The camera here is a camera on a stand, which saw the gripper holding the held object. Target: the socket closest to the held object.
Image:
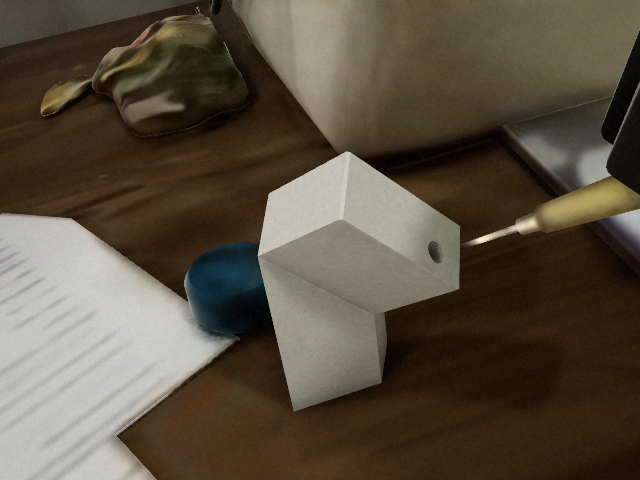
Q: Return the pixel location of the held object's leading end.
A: (459, 247)
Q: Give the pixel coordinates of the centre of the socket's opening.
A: (435, 252)
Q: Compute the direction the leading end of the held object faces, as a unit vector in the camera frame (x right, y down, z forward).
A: [-0.70, 0.29, 0.65]
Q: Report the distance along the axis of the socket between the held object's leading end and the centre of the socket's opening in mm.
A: 1 mm
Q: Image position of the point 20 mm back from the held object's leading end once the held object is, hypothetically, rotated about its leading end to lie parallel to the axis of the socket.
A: (532, 221)
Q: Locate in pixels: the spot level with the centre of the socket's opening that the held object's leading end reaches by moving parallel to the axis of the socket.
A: (456, 248)
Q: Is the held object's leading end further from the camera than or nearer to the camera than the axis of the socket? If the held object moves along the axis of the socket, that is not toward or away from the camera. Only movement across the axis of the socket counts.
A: further
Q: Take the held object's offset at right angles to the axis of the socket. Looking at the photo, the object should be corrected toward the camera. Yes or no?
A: Yes
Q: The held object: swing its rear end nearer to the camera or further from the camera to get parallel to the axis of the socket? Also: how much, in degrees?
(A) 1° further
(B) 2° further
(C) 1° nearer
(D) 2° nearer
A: D
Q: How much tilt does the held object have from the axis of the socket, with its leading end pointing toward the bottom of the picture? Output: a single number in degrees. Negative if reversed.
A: -1
